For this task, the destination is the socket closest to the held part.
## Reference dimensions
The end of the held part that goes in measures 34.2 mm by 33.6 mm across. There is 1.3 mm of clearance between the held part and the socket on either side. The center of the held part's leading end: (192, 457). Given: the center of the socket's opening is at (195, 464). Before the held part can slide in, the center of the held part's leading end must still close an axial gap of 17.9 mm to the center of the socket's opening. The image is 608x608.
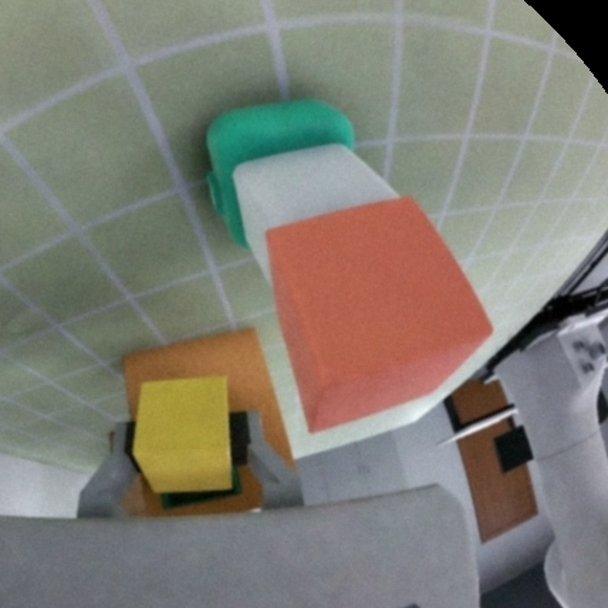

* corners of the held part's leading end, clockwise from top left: (157, 428), (229, 423), (232, 490), (153, 493)
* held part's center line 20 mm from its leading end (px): (187, 434)
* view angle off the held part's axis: 28 degrees
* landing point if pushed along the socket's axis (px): (195, 464)
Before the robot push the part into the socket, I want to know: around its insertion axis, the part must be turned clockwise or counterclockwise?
Counterclockwise
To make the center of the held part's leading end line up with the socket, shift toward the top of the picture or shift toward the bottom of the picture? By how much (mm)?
0.0 mm
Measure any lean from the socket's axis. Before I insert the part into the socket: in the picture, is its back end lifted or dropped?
Lifted
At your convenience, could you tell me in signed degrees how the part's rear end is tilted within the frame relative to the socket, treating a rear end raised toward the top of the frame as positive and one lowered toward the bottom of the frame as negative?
+17°
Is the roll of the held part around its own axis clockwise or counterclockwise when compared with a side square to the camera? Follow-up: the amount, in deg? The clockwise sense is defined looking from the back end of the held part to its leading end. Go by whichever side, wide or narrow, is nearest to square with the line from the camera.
13 degrees clockwise
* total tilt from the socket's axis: 17 degrees
